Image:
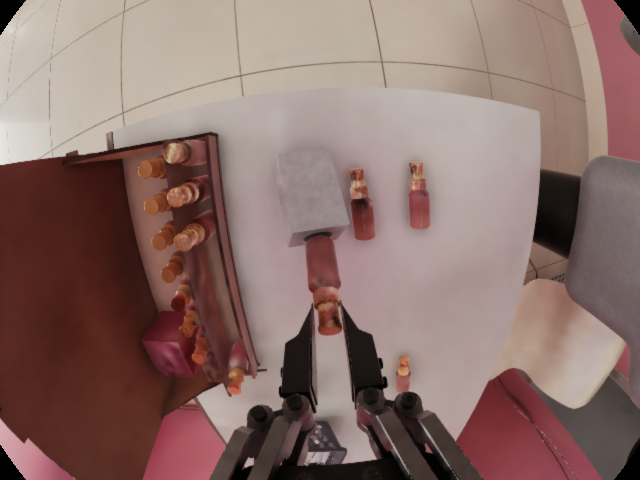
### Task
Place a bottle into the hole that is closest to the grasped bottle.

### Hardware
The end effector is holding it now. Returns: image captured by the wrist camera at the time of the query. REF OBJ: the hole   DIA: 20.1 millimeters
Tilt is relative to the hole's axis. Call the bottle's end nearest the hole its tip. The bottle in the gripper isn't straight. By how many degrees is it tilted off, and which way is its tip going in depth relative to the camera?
27°, tip away from the camera

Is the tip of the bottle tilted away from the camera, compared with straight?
Yes

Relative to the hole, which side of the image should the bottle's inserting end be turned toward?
Left

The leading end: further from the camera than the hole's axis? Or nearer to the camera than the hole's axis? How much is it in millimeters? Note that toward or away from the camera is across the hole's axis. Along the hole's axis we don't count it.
Unclear from this view: probably between 11.0 mm nearer and 1.0 mm further. I'd look again from closer, or from another side.

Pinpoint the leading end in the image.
(319, 243)

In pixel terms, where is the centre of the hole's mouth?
(318, 236)

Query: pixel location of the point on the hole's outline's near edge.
(317, 232)

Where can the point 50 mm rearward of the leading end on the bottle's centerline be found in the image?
(328, 315)

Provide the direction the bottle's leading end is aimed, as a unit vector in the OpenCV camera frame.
[-0.10, -0.75, 0.65]

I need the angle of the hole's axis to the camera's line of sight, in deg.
75°

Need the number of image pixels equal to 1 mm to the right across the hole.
1.5

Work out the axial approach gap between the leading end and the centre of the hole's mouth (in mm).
5.9 mm

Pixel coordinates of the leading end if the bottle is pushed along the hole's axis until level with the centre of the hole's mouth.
(317, 235)
